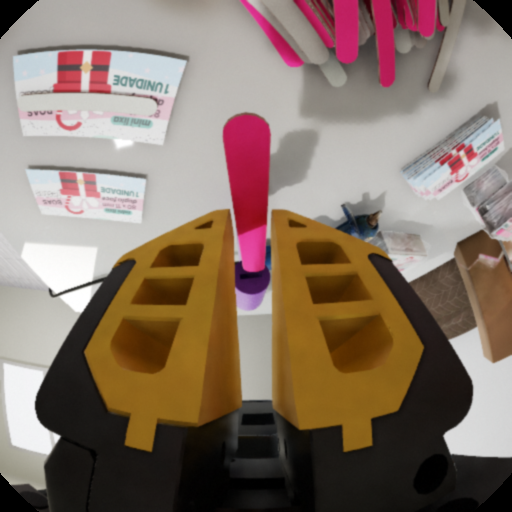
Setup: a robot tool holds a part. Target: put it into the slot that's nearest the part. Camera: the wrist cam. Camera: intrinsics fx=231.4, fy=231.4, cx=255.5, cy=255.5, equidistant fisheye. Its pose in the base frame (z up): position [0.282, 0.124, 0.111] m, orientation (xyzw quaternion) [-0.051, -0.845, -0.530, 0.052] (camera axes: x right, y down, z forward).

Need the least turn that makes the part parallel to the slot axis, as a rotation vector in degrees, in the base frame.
[0, 0, -5]

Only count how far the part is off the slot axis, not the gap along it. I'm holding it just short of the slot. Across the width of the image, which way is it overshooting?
To the right.

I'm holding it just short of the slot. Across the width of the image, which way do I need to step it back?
To the left.

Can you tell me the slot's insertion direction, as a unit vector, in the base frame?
[0.11, 0.99, 0.00]

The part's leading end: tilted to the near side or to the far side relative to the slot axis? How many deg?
far side, 2 deg

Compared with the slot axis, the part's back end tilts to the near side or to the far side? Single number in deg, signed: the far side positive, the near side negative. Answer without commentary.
-2

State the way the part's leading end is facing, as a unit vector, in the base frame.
[0.02, 1.00, -0.01]

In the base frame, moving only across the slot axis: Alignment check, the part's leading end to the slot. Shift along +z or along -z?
-z

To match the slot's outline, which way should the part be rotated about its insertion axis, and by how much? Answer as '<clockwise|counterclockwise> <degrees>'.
counterclockwise 6

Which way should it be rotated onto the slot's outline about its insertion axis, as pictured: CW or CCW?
CCW

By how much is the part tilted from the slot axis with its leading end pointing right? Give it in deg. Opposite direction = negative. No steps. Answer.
5

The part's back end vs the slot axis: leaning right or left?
left

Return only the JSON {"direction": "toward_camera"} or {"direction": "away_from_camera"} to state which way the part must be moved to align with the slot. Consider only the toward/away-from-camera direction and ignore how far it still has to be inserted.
{"direction": "away_from_camera"}

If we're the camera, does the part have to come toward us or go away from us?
away from us

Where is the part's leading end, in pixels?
[254, 270]

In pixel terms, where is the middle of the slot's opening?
[251, 275]

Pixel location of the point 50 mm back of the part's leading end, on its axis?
[250, 207]

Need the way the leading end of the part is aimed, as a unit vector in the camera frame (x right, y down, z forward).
[0.01, 0.43, 0.90]

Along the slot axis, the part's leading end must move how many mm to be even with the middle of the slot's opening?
11 mm

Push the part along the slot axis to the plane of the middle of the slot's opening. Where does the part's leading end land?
[252, 278]

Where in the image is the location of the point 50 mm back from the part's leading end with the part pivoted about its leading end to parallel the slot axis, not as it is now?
[266, 205]

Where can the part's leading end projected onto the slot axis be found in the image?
[252, 267]
